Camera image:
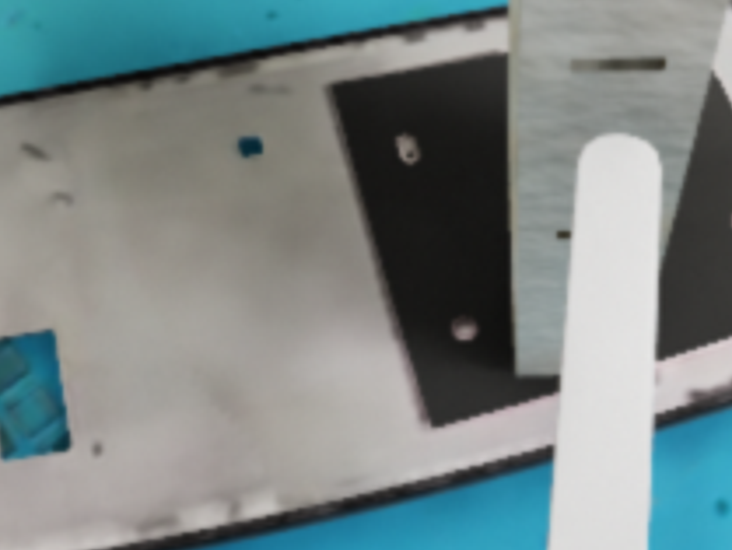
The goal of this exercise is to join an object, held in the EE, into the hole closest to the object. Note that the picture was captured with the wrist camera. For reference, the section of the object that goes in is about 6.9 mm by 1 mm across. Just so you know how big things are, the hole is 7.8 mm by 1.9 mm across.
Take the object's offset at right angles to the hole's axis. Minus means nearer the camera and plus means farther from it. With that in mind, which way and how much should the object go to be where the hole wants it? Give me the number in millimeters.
-3.8 mm

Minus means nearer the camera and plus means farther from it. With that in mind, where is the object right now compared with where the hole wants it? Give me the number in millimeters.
+3.8 mm

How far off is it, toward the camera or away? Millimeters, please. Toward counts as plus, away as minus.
-3.8 mm

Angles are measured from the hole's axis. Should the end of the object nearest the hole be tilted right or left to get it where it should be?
left

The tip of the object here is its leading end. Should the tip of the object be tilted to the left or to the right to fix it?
The tip should be tilted to the left.

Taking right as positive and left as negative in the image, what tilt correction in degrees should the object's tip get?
-7°
